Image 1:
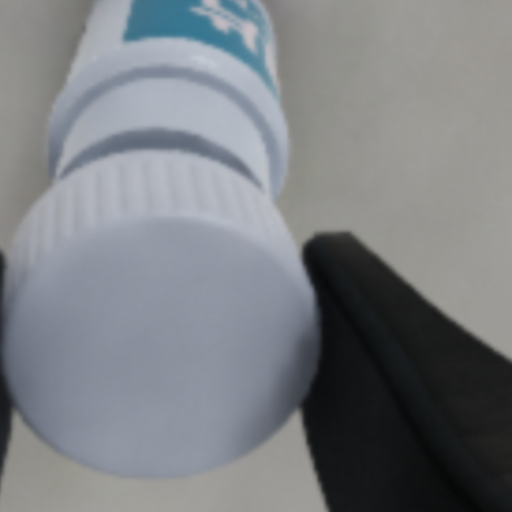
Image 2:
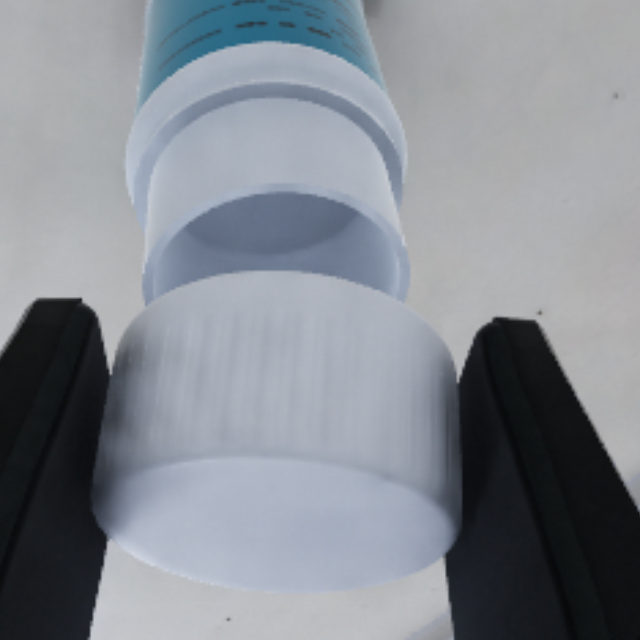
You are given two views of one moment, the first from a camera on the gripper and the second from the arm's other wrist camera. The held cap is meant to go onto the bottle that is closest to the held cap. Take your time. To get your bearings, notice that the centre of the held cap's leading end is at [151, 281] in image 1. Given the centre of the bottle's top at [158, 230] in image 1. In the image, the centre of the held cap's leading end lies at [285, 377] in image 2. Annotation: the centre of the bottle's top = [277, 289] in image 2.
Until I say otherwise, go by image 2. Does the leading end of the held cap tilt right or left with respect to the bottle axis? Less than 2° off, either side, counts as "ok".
right

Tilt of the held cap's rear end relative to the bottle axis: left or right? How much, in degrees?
8° left

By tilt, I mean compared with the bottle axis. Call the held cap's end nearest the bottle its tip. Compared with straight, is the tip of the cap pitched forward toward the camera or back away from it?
The tip is pitched forward toward the camera.
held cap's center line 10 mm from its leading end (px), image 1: [156, 322]
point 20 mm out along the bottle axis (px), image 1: [148, 318]
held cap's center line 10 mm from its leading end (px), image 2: [279, 462]
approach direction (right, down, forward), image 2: [-0.09, -0.78, 0.62]
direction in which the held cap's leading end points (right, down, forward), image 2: [0.04, -0.84, 0.54]
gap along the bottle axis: 12.8 mm
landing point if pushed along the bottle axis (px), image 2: [277, 291]
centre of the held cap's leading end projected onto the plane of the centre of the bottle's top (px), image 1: [157, 228]
